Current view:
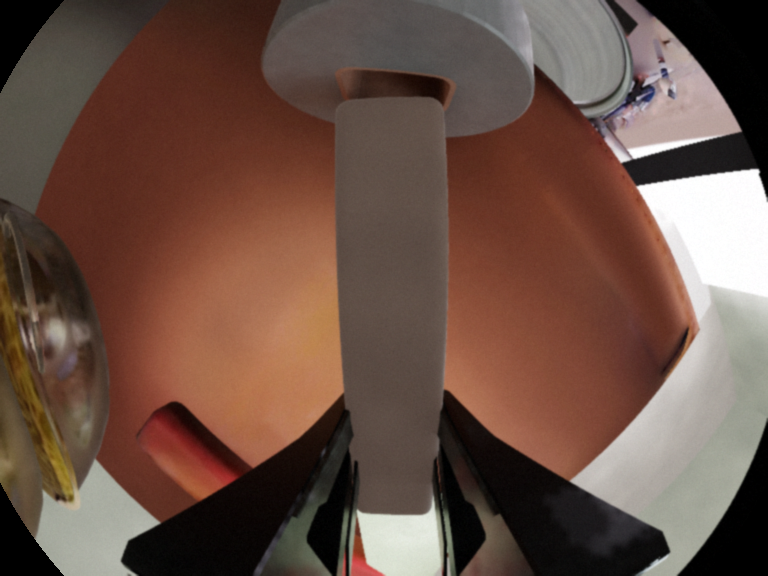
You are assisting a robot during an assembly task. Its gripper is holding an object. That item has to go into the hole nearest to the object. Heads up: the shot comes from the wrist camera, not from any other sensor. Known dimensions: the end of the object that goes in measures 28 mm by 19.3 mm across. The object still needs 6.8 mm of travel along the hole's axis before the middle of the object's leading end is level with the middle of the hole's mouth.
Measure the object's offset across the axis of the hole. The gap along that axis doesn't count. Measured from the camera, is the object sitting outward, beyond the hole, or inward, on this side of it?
Inward
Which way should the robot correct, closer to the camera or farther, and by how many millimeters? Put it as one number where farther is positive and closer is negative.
+1.9 mm
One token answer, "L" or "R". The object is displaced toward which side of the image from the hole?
L
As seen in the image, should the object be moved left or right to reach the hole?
Right
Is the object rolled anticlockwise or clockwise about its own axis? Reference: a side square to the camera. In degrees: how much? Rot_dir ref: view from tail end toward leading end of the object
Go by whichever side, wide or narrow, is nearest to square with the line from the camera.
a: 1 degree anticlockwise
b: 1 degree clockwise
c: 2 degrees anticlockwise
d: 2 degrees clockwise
c
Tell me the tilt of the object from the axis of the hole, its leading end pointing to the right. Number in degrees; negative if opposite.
-8
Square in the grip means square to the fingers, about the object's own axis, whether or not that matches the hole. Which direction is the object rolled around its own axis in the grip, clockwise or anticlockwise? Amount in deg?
Anticlockwise, 3 degrees
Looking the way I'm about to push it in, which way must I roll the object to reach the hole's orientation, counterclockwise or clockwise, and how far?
Clockwise, 2°.
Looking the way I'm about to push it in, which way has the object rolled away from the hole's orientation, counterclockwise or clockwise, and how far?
Counterclockwise, 2°.
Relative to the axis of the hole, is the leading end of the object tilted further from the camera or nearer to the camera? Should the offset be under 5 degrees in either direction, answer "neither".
neither
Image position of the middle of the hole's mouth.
(395,90)
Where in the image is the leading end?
(389,107)
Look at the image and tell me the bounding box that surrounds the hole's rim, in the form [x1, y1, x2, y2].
[338, 69, 453, 112]
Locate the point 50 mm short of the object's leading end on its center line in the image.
(393,285)
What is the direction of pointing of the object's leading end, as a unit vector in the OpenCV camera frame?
[-0.02, -0.99, -0.16]
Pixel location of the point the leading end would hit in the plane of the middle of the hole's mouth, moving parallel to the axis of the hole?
(392,87)
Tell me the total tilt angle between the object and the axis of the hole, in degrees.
8 degrees
